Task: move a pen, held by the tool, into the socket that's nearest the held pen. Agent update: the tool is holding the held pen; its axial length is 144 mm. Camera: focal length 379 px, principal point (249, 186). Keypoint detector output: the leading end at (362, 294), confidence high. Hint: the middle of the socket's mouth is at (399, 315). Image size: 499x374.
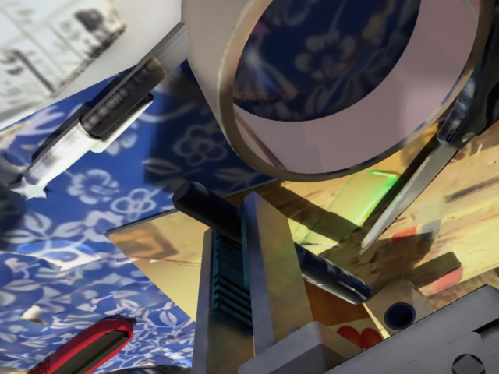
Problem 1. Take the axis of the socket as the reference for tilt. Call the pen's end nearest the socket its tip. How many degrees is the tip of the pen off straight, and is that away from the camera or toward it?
7°, toward the camera

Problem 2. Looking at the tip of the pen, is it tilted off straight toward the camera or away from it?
Toward

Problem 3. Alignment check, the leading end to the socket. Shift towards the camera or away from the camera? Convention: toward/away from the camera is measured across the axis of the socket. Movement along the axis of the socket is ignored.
away

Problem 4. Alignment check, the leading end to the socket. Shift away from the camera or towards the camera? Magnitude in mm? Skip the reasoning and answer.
away, 2.6 mm

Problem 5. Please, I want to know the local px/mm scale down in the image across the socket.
1.3

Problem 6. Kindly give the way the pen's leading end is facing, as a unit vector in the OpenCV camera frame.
[0.67, 0.45, 0.59]

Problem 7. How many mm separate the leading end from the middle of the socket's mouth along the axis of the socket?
78.7 mm

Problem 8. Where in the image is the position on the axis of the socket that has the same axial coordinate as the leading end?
(358, 292)

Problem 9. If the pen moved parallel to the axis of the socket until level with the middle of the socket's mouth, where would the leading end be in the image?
(402, 317)

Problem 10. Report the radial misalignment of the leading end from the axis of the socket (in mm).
2.6 mm
